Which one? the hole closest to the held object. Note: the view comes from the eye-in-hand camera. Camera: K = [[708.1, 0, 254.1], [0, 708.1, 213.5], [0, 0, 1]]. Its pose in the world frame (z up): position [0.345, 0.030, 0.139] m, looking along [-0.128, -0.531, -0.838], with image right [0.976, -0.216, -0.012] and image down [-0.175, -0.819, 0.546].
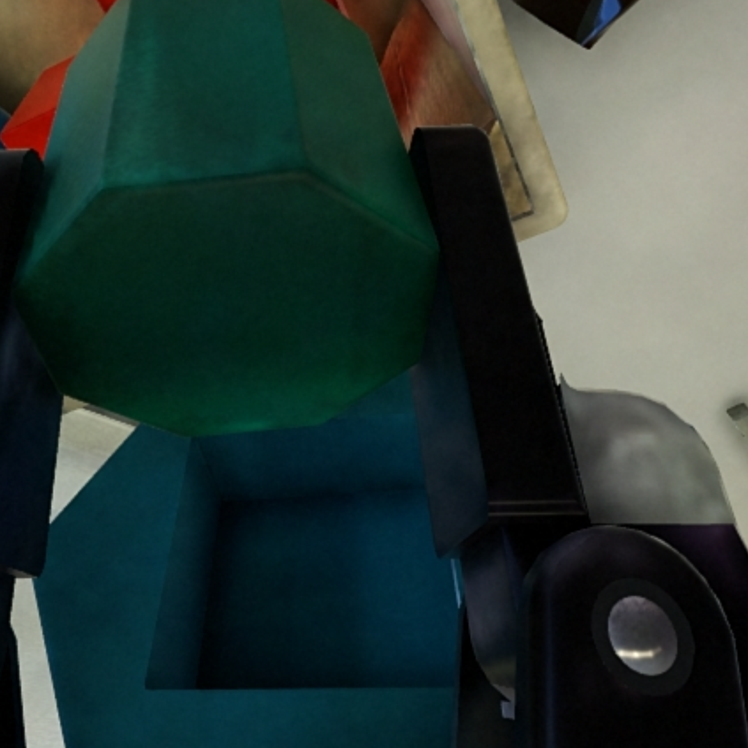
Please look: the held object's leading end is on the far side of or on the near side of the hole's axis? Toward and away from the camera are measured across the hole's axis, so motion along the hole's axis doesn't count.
Far side
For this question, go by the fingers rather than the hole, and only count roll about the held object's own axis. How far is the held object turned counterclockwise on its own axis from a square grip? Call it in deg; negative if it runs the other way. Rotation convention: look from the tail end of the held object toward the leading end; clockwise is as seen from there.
1
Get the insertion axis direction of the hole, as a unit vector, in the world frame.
[0.00, -1.00, 0.00]
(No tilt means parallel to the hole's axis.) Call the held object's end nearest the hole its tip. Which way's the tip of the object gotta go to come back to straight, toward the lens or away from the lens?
Toward
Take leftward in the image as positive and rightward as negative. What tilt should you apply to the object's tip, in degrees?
-4°
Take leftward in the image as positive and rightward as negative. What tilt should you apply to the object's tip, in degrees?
-4°
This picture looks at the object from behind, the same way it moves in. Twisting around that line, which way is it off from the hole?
Counterclockwise.
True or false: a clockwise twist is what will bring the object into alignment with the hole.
True
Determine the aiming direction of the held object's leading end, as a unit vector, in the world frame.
[-0.12, -0.98, -0.18]
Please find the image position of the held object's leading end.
(245, 302)
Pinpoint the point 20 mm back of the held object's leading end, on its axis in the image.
(227, 192)
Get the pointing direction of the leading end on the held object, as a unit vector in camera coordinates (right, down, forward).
[0.10, 0.72, 0.68]
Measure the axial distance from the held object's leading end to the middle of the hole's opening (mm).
40.5 mm
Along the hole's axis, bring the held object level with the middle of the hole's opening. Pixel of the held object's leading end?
(300, 486)
